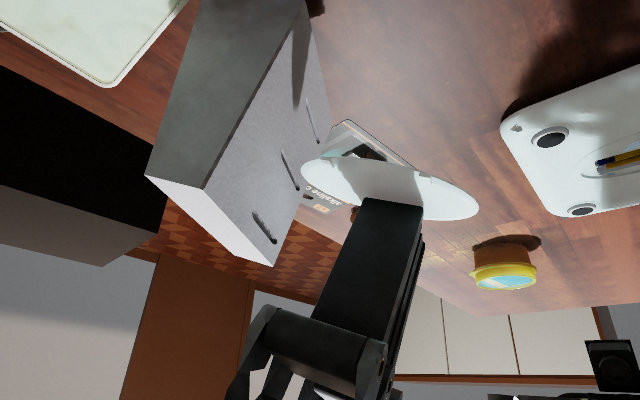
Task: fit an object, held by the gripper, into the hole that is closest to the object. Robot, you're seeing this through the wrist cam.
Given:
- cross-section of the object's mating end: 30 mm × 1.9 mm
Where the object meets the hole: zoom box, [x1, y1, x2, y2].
[250, 70, 580, 400]
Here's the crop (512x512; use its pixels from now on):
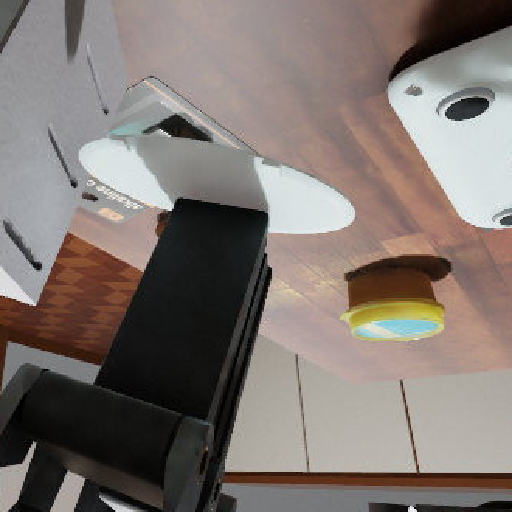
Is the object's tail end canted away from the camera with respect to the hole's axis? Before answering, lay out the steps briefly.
If it were straight, the object would be seen about 68° from end-on
It's seen about 62° from end-on
Its tail end leans 68 - 62 = 6° toward the camera, so its leading end points away from the camera
Final answer: no
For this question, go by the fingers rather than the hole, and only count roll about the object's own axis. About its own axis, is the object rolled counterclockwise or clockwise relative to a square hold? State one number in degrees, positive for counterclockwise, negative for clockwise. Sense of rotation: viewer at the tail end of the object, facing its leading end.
9
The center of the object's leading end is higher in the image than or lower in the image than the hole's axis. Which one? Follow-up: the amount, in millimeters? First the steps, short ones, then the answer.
Leading end at (81, 162), hole at (63, 159)
Gap along the axis ≈ 6.2 mm
Pushed straight in, it lands at (60, 157)
Its miss has a component of 1.4 px up in the image
Scale that way ≈ 3.66 px/mm
Offset = 1.4 / 3.66 = 0.4 mm
Final answer: higher, 0.4 mm
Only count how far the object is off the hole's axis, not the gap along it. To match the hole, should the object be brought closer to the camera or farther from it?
Farther
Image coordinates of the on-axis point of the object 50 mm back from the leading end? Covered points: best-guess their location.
(268, 198)
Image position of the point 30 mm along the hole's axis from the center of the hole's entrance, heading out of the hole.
(167, 182)
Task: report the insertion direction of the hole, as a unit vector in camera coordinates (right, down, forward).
[-0.92, -0.22, 0.31]
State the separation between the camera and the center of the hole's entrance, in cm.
15.6 cm
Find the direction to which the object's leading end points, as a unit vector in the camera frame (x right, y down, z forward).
[-0.89, -0.20, 0.41]
